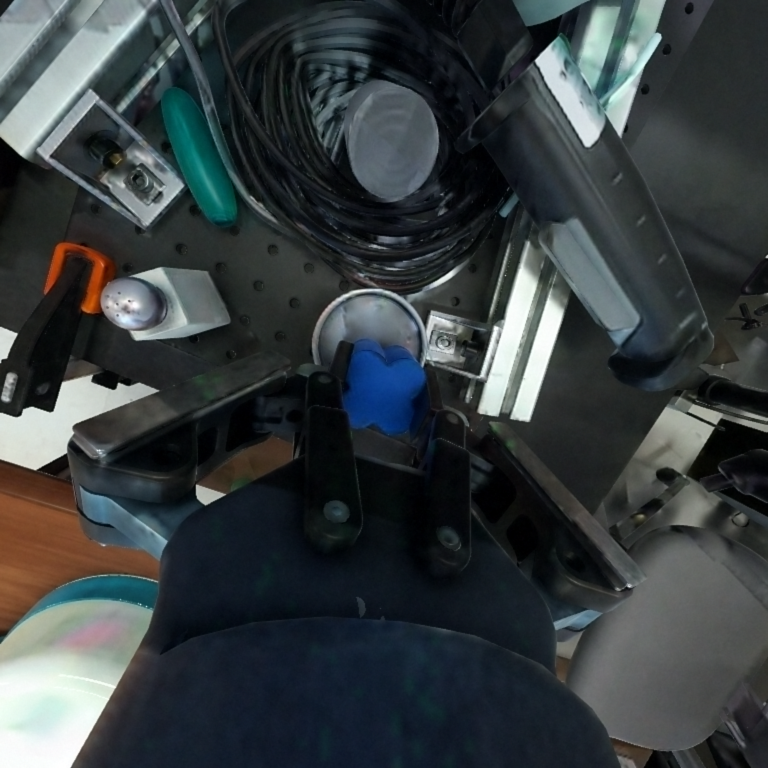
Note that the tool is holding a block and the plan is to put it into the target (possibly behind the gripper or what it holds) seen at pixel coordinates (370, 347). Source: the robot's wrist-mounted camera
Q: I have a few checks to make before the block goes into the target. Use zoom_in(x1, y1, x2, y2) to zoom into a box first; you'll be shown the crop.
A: zoom_in(270, 220, 570, 520)
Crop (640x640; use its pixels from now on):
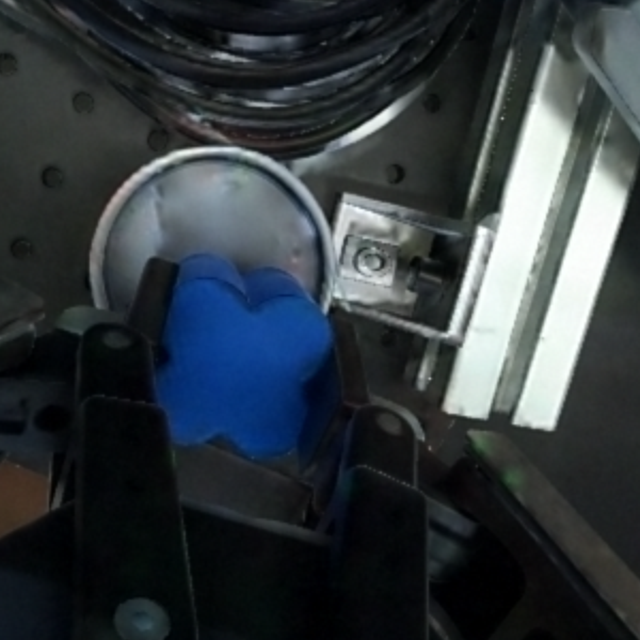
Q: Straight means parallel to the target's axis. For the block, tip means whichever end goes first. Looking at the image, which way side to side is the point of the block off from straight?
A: Right
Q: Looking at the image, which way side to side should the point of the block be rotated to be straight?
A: Left
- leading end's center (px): (228, 328)
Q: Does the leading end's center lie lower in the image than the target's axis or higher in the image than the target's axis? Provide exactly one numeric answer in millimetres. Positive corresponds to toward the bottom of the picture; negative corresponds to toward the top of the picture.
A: 15
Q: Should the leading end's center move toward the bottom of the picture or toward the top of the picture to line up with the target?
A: up
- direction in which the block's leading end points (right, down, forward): [-0.06, -0.26, 0.96]
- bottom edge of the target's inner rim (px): (216, 378)
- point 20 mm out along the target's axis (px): (222, 284)
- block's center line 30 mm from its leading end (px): (234, 359)
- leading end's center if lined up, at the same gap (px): (216, 273)
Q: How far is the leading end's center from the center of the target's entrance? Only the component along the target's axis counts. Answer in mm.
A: Hard to tell when looking along the axis: roughly 0 to 16 mm. A side view would settle it.
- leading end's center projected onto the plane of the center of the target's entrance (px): (227, 326)
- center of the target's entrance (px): (215, 272)
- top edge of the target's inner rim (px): (214, 158)
